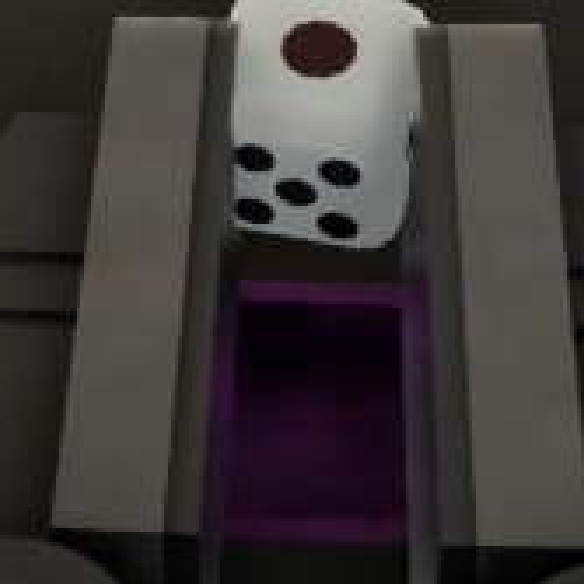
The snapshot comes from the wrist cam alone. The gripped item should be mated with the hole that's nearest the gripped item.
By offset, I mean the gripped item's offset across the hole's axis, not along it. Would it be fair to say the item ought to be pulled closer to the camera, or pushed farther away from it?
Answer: pulled

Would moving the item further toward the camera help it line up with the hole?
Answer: Yes

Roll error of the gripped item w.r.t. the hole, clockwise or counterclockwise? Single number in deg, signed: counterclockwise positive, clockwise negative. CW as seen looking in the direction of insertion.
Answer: -11

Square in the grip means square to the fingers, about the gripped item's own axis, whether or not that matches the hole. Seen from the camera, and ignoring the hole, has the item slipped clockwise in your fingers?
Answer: Yes

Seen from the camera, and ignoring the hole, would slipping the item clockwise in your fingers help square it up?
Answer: No

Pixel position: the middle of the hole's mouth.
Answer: (299, 406)

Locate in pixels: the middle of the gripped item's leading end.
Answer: (315, 177)

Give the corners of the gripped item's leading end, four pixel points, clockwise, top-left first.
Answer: (243, 90), (426, 121), (391, 268), (201, 234)

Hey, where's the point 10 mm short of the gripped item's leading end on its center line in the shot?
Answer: (318, 64)

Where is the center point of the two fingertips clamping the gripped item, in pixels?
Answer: (323, 229)

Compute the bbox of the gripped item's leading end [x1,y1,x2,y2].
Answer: [201, 90, 426, 268]

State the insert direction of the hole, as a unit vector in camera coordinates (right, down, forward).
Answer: [0.05, 0.62, 0.78]

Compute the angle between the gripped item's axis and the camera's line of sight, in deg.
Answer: 38

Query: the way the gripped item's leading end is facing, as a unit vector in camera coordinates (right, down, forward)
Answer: [0.05, 0.61, 0.79]

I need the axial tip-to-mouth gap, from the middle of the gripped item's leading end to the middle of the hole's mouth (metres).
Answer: 0.016

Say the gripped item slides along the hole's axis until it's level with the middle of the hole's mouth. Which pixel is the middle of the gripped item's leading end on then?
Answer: (310, 333)
